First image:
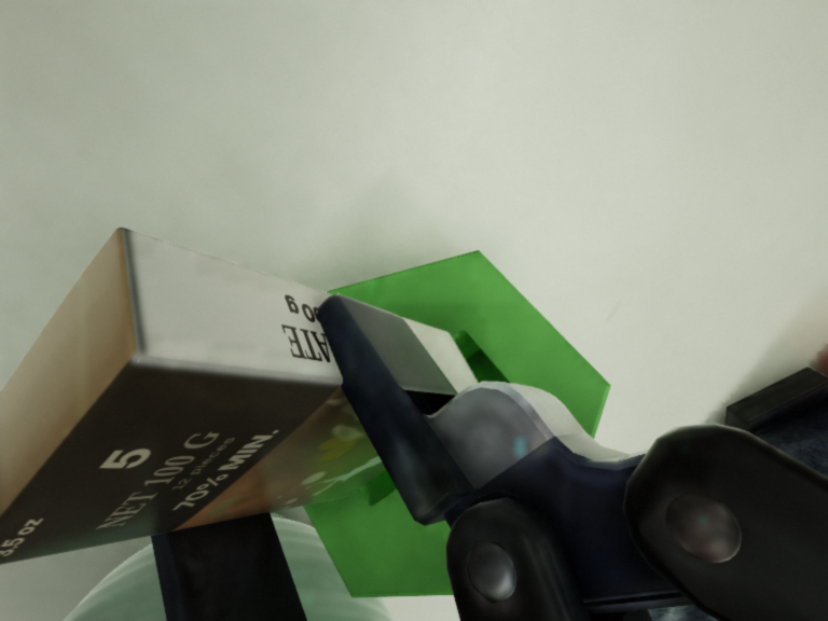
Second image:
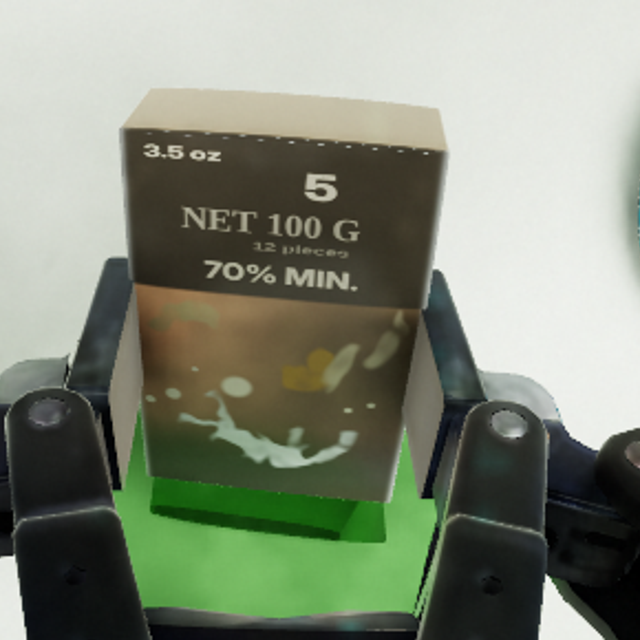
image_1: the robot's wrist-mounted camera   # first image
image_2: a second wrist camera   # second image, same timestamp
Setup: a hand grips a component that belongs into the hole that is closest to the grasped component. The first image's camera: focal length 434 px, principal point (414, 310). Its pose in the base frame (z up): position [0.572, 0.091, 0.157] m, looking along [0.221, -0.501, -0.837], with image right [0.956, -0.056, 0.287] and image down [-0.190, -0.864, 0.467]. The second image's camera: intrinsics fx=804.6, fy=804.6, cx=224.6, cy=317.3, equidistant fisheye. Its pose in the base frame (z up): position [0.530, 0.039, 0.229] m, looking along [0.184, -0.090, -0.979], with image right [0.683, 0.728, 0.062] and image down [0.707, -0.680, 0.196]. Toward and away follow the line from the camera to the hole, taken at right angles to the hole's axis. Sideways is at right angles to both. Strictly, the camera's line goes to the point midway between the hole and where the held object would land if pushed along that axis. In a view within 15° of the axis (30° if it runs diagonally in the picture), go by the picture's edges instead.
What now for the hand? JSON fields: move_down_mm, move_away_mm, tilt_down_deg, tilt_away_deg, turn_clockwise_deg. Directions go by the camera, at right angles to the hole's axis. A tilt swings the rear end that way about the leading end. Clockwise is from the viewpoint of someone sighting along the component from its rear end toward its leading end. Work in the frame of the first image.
{"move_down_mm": 0.1, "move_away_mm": -2.6, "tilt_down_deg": 0, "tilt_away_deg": -14, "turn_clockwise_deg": -8}

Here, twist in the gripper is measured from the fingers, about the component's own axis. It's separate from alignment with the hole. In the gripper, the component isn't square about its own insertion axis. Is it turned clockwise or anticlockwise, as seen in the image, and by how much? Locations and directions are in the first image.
clockwise, 7°

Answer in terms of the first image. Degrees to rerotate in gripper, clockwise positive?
-7°

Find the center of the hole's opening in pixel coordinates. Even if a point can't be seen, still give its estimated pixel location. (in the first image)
(417, 416)

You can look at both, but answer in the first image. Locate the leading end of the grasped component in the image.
(395, 415)

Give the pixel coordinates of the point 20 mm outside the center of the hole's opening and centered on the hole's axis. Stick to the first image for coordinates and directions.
(387, 415)

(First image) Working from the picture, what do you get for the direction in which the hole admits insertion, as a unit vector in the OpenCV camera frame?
[0.35, 0.23, 0.91]

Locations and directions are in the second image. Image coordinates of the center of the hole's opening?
(271, 488)

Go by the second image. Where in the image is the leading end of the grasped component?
(272, 457)

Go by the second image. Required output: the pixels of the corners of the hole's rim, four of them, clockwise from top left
(159, 428), (379, 461), (387, 547), (149, 516)

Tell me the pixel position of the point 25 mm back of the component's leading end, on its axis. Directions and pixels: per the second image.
(278, 362)

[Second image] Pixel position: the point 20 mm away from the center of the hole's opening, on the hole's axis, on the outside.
(295, 433)

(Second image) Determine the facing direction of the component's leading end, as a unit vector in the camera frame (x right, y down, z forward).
[0.00, 0.82, 0.58]

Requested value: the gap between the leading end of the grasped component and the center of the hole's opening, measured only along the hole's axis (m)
0.009

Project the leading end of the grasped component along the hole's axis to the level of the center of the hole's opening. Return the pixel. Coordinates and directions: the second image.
(263, 480)

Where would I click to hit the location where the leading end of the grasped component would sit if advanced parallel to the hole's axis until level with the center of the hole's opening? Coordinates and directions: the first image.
(408, 415)

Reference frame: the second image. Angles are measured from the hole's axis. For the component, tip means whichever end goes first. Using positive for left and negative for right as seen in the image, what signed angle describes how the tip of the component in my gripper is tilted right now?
-13°

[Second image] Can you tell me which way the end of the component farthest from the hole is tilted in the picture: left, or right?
Left
